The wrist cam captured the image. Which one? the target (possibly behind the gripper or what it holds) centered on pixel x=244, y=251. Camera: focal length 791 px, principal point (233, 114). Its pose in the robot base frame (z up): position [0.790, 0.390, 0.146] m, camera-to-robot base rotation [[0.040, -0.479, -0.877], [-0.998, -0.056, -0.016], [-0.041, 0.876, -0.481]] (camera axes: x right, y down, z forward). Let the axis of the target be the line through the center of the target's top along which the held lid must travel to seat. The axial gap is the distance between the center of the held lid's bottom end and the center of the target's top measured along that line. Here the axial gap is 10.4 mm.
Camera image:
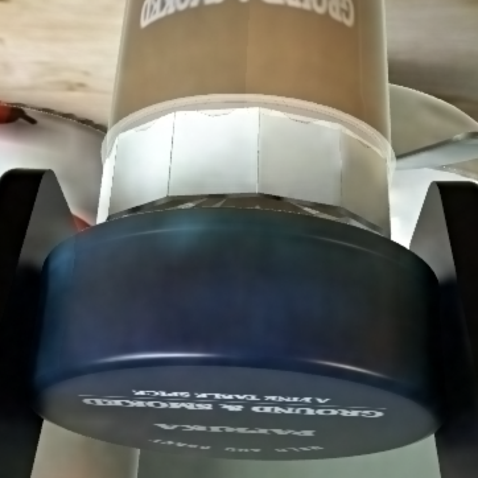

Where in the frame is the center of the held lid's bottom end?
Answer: (239, 294)
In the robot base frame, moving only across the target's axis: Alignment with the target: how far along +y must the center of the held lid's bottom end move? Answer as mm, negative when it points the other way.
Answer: -1
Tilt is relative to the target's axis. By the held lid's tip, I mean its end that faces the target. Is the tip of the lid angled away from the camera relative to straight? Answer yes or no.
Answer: yes
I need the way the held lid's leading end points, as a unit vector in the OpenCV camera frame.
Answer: [0.05, -0.83, 0.55]
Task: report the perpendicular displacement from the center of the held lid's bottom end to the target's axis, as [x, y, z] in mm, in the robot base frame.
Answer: [-12.7, -0.9, 0.0]
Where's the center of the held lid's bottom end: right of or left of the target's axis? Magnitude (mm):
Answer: 0 mm
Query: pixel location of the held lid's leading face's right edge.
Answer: (435, 304)
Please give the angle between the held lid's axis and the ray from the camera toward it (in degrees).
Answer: 69°
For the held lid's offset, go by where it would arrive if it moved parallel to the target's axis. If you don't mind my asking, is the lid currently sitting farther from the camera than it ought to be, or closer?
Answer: closer
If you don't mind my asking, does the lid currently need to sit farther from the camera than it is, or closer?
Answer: farther
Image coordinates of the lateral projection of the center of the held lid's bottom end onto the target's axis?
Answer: (241, 319)
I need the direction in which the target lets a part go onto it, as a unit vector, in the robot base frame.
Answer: [0.00, 0.00, -1.00]
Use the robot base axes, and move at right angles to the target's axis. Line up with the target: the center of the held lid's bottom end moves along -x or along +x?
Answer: -x
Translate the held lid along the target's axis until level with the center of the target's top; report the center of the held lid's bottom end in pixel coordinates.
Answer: (242, 220)
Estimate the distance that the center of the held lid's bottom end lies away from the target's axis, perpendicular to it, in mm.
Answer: 13 mm
